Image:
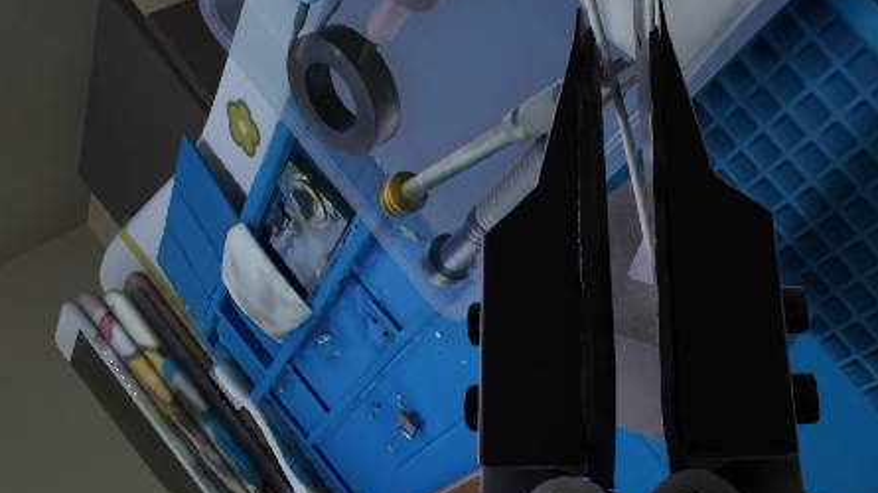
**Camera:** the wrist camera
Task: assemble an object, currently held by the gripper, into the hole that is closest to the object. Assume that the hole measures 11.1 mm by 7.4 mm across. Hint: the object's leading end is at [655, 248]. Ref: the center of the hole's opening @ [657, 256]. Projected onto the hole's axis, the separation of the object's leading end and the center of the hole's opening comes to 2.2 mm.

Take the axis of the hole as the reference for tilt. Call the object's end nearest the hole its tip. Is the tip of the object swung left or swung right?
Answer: It's swung right.
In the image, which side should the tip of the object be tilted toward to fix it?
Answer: Left
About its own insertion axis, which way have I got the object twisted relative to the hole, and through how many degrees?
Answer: Counterclockwise, through 33 degrees.
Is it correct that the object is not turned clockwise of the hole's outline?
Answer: Yes
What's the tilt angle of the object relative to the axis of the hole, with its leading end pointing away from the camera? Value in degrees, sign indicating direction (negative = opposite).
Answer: -12
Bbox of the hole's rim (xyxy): [626, 225, 688, 289]
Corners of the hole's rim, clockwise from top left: [648, 225], [688, 236], [667, 289], [626, 276]
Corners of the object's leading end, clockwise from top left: [642, 235], [659, 231], [669, 262], [651, 266]
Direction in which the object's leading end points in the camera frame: [0.17, 0.72, 0.67]
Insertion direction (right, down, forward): [0.14, 0.57, 0.81]
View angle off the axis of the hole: 31 degrees
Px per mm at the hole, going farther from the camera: 5.0
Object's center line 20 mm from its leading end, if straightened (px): [648, 181]
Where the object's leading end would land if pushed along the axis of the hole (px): [656, 255]
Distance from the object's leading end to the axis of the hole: 0 mm
